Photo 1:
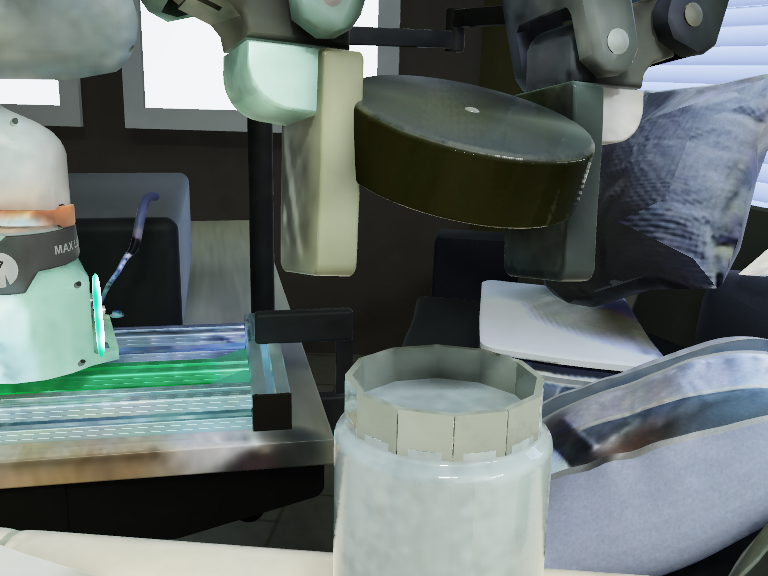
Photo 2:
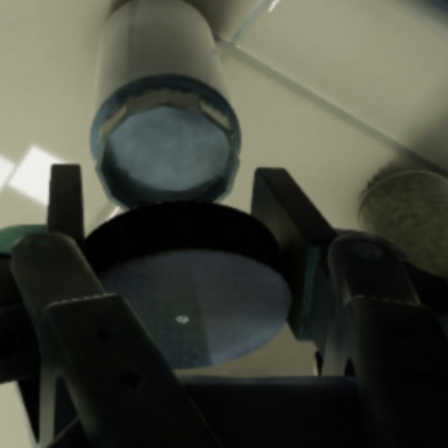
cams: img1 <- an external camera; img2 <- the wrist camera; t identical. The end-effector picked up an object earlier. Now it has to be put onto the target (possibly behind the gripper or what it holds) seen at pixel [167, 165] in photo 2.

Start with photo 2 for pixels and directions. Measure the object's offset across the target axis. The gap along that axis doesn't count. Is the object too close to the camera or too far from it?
Too far
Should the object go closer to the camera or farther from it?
Closer
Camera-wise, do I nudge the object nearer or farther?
nearer
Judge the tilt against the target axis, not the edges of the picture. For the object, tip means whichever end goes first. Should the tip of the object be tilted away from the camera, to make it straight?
Yes
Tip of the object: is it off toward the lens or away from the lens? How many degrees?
Toward the lens, 16°
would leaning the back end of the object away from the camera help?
no
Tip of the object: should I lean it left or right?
Right.
